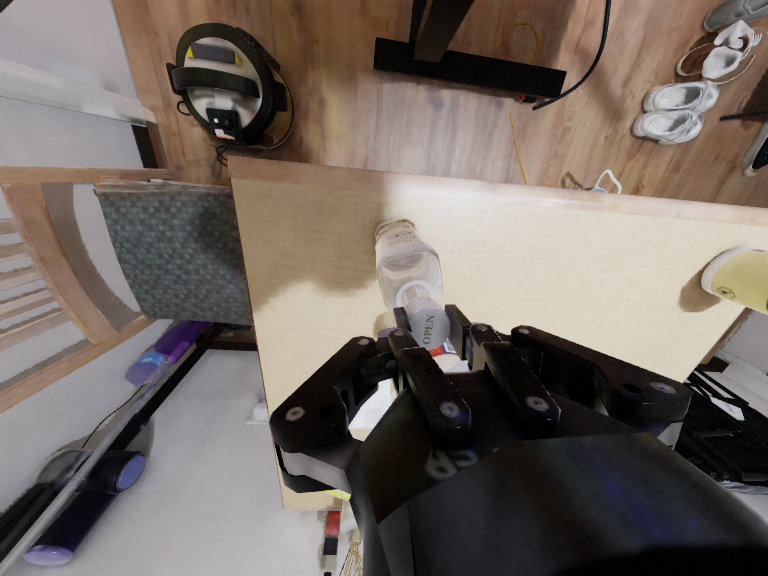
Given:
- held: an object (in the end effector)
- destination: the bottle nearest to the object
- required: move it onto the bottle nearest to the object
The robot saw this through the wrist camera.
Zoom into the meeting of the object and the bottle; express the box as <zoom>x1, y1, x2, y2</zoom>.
<zoom>360, 280, 460, 380</zoom>
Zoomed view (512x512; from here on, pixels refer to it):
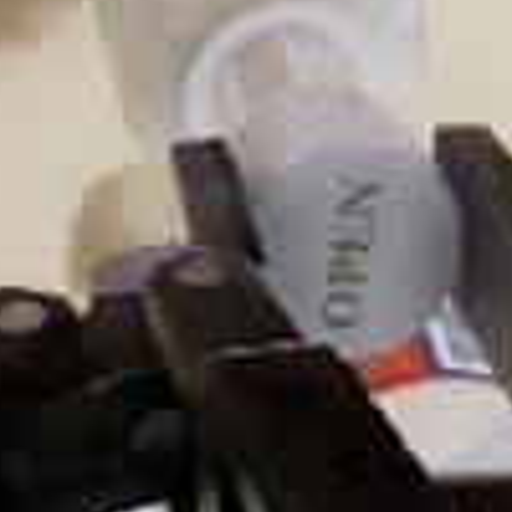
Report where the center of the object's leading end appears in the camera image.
x=320, y=192
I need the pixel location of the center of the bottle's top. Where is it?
x=309, y=162
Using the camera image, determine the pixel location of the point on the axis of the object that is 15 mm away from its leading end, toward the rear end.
x=341, y=234
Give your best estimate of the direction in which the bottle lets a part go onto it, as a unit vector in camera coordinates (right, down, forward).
[-0.04, -0.43, 0.90]
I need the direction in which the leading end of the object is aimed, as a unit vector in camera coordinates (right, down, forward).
[-0.03, -0.24, 0.97]
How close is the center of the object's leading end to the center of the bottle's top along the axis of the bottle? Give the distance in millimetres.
4.0 mm
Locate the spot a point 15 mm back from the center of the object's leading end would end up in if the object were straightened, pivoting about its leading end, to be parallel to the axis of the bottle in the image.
x=340, y=254
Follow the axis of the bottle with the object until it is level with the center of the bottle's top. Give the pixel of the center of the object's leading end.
x=315, y=177
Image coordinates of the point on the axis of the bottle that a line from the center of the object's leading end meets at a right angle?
x=314, y=177
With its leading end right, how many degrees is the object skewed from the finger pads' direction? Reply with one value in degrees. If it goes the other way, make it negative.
0
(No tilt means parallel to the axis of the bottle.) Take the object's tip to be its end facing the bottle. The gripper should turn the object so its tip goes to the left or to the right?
So the tip goes to the right.
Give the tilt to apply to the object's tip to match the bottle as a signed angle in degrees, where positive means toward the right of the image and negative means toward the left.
+3°
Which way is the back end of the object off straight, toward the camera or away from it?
Toward the camera, by 11°.
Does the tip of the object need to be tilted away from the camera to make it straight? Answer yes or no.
no
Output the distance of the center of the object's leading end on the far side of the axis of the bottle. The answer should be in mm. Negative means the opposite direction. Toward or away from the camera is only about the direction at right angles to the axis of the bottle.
2.7
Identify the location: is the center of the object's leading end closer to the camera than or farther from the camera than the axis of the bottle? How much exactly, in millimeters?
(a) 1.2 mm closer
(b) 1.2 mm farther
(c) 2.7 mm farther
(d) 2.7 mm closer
c
